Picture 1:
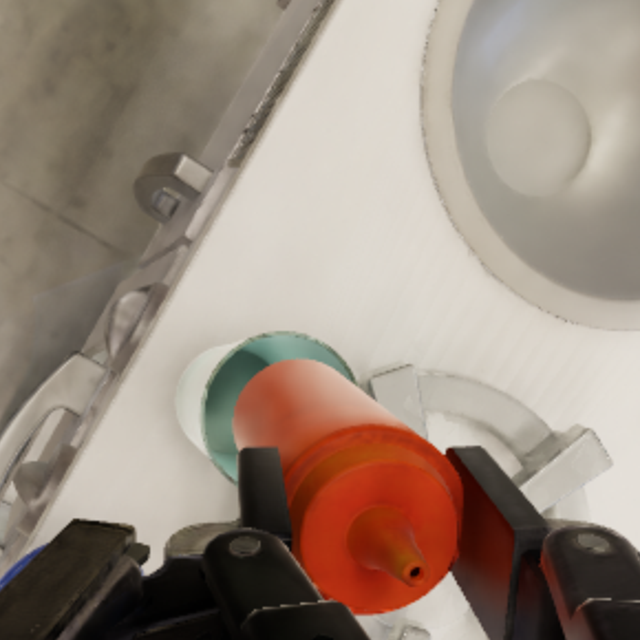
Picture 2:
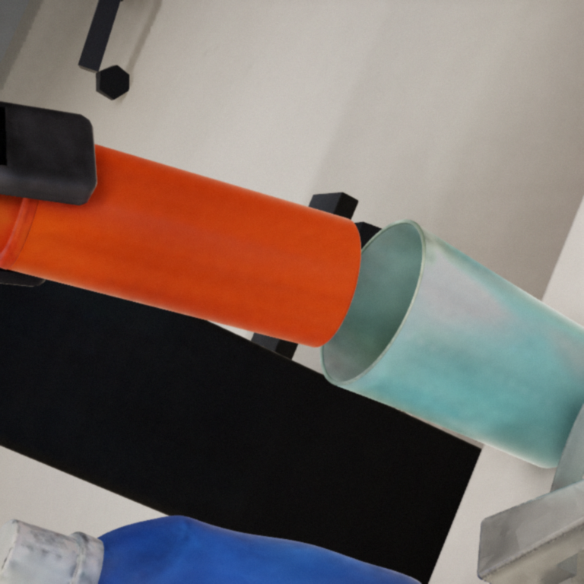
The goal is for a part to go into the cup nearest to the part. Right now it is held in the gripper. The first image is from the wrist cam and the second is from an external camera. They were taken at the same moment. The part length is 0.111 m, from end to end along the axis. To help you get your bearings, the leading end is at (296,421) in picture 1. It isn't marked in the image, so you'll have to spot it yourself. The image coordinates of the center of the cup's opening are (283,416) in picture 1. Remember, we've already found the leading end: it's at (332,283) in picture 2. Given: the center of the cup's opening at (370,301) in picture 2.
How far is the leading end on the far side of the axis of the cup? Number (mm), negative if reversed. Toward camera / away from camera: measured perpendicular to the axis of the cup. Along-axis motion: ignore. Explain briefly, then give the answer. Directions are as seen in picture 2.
Picture 2: leading end at (332,283), cup at (370,301)
Picture 1: leading end at (296,421), cup at (283,416)
Let g be the gap along the axis, d the offset away from picture 2's camera, and s the offset downward in picture 2
s ≈ 0.3 mm
In picture 2 it looks 10.6 mm out along the axis: 0.91 g + 0.41 d = 10.6
In picture 1 it looks 3.8 mm out along the axis: 0.29 g - 0.88 d - 0.38 s = 3.8
Solving: g = 11.9 mm, d = -0.5 mm
Answer: -0.5
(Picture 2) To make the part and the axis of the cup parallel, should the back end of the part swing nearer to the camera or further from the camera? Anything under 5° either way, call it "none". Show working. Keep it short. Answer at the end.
If it were straight, the part would be seen about 67° from end-on
It's seen about 69° from end-on
Its back end leans 69 - 67 = 2° further from the camera, so its leading end points nearer to the camera
Answer: none
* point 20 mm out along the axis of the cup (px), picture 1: (304,422)
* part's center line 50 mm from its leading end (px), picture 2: (149,233)
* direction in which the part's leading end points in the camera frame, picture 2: [0.91, 0.25, 0.34]
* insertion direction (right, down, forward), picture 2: [0.83, 0.41, 0.37]
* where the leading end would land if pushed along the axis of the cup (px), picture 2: (370,302)
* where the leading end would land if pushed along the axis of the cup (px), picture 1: (283,418)
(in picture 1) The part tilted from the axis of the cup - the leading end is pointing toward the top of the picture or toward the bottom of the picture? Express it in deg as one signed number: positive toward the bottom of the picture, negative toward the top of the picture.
-9
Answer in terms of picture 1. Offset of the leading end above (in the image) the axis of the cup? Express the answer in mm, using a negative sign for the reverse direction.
-0.5
